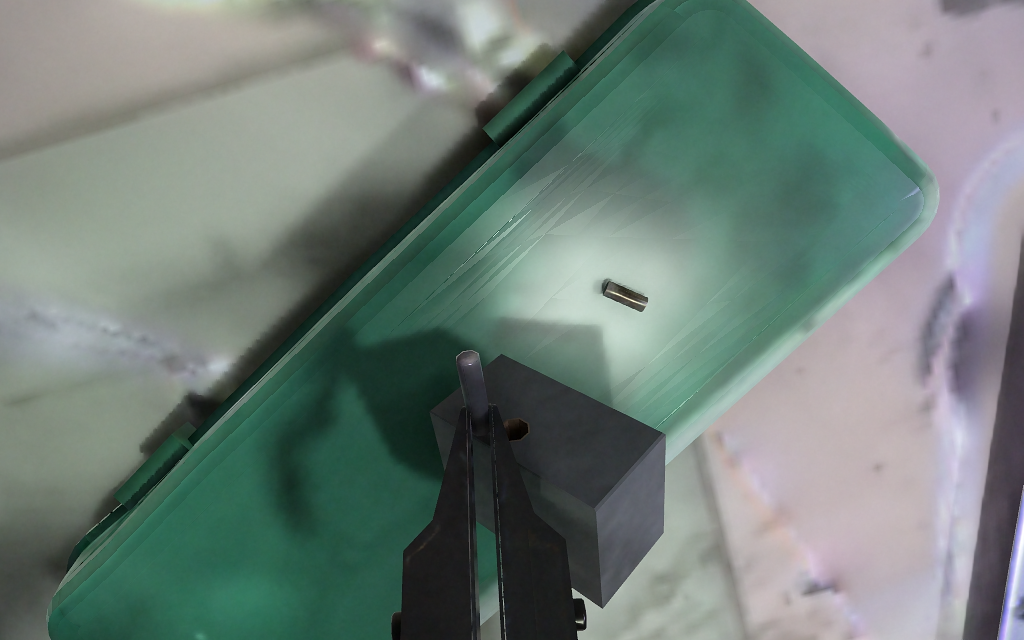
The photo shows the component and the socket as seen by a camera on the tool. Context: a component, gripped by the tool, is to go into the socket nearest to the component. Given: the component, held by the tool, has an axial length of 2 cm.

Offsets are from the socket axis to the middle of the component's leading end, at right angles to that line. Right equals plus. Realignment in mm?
7 mm
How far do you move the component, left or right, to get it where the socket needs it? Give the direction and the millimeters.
7 mm right
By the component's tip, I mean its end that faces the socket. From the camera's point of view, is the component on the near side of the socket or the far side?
The near side.
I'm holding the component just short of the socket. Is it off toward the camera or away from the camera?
It's off toward the camera.
